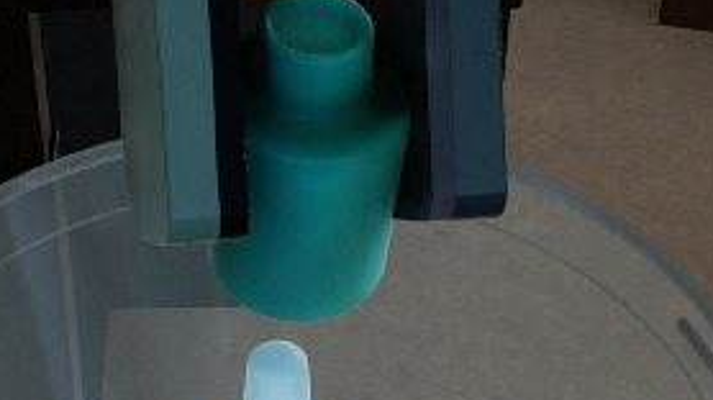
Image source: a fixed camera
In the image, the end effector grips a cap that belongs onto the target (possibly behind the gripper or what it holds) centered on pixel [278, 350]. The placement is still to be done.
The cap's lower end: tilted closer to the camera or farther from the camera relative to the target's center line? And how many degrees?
farther, 3.7 degrees
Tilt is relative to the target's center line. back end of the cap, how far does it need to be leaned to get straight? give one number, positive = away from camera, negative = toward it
+3.7°
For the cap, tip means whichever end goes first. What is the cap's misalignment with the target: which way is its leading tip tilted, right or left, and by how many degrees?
Left, 2.7 degrees
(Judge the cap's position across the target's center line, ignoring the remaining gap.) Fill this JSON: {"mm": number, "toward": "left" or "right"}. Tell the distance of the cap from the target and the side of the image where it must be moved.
{"mm": 1.5, "toward": "left"}
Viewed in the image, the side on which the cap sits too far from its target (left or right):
Right
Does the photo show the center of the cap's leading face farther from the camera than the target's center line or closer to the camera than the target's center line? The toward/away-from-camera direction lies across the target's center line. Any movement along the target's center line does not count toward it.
farther
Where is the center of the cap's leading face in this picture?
(295, 256)
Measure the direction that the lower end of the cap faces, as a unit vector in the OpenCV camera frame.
[-0.04, 0.69, 0.73]
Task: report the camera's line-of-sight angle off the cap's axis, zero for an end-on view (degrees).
45.9 degrees
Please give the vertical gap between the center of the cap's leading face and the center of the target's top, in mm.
11.7 mm
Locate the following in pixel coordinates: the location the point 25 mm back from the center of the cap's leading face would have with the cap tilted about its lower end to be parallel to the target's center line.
(300, 35)
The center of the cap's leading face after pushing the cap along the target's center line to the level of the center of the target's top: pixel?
(293, 345)
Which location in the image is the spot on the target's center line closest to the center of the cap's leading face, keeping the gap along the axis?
(279, 260)
